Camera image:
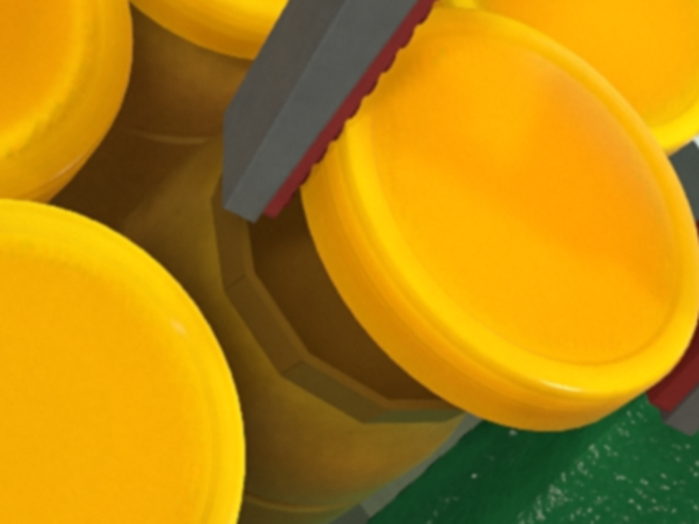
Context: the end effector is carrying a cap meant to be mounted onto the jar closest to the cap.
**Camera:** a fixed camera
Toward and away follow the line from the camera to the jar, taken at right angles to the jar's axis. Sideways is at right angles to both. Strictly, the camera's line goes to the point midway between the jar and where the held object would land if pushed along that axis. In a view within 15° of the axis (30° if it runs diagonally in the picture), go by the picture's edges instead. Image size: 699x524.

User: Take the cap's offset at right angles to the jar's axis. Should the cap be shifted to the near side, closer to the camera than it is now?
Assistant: Yes
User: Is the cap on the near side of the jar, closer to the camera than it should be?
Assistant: No
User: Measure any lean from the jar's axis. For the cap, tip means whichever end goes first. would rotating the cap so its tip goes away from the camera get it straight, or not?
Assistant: yes
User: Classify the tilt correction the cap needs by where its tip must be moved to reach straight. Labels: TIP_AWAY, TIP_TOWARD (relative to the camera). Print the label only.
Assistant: TIP_AWAY
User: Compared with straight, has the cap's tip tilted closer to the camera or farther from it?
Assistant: Closer to the camera.
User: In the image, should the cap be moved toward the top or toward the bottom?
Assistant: Top
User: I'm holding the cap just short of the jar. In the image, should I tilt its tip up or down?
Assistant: Up
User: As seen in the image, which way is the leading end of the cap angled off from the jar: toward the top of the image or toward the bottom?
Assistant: bottom
